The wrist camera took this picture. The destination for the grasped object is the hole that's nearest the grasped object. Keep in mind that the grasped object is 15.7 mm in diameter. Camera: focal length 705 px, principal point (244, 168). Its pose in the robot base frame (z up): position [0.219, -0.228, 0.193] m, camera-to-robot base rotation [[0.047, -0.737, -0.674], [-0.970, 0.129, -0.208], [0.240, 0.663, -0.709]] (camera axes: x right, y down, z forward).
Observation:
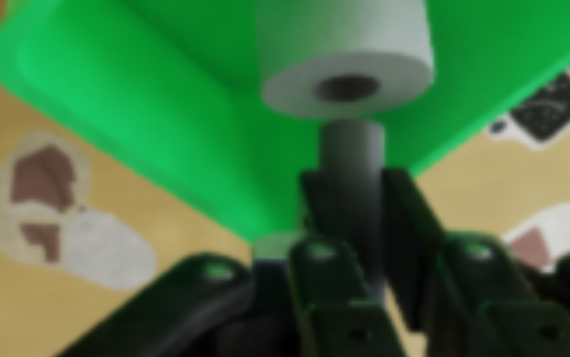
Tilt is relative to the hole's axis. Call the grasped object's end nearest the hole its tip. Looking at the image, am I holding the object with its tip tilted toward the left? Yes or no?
No

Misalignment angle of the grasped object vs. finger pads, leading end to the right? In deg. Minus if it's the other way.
+1

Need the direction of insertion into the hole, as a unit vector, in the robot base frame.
[0.51, -0.13, -0.85]

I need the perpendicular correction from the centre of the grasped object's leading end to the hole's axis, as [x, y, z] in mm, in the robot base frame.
[1.8, 0.8, 1.0]
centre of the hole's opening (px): (345, 89)
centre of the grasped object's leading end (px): (349, 124)
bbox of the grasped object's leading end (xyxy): [317, 115, 382, 131]
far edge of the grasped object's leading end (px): (350, 131)
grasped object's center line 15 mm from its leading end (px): (350, 184)
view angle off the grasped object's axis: 76°

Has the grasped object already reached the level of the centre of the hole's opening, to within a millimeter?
no
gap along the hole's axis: 8.3 mm
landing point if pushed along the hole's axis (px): (346, 92)
